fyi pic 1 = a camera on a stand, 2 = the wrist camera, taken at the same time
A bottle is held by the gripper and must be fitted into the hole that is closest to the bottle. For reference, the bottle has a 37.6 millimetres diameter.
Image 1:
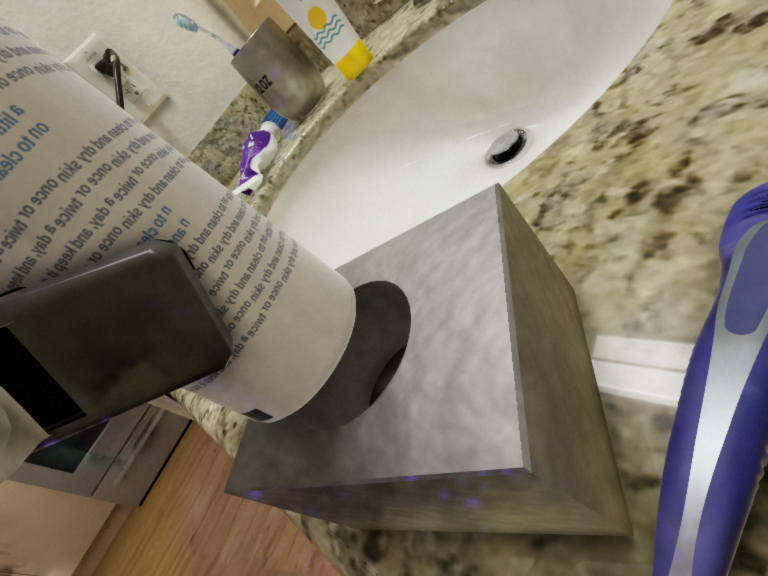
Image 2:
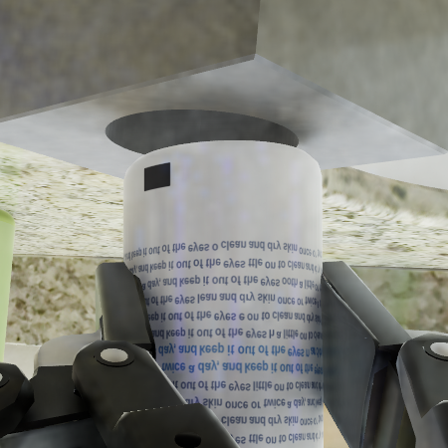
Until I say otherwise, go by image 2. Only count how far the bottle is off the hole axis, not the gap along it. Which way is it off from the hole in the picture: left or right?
Right
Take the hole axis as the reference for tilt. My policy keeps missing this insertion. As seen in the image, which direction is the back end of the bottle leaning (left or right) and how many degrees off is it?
Right, 5 degrees
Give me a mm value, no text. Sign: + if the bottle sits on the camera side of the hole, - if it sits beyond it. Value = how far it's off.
5.5
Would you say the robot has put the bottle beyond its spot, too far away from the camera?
No
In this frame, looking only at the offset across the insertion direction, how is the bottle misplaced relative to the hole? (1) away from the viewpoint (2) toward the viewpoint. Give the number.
2
